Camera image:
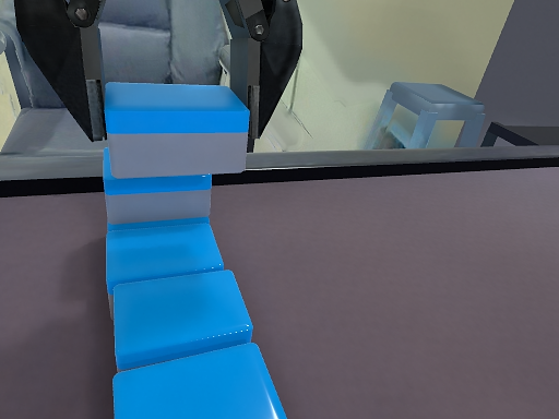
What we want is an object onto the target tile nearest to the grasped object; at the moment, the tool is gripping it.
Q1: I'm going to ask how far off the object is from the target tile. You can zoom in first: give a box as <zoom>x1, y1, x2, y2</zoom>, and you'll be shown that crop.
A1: <zoom>20, 30, 320, 330</zoom>
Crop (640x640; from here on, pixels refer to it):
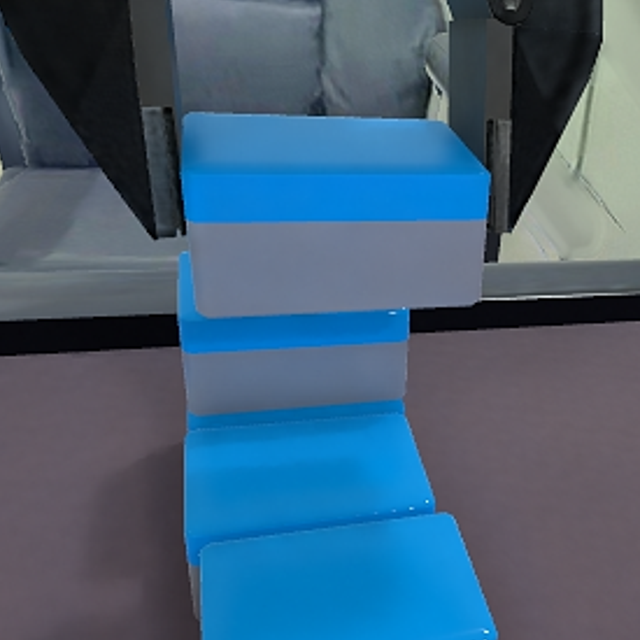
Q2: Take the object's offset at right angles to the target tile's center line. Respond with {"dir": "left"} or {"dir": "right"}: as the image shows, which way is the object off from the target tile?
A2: {"dir": "right"}
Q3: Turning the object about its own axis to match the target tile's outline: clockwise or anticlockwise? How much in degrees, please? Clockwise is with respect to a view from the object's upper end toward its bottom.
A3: 0 deg
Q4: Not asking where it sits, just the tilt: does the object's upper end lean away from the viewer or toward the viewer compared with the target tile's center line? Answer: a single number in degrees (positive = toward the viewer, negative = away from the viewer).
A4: -2
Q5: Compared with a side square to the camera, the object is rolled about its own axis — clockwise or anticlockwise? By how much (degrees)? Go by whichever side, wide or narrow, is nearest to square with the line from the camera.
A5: 7 deg anticlockwise
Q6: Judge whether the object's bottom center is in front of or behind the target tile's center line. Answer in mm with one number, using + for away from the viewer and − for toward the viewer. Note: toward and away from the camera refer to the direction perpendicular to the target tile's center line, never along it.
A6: +3
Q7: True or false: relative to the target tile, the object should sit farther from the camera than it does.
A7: False
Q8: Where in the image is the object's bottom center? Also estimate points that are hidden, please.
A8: (334, 273)
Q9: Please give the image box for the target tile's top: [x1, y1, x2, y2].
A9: [183, 408, 438, 534]
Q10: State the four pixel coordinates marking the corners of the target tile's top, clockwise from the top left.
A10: (184, 426), (405, 408), (438, 503), (183, 534)
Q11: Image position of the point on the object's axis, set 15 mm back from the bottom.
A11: (333, 201)
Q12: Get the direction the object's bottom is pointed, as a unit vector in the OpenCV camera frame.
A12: [-0.12, 0.85, 0.51]
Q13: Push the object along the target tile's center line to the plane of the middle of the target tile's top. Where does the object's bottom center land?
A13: (334, 455)
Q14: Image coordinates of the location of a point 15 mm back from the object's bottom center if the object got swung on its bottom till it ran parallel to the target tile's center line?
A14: (335, 202)
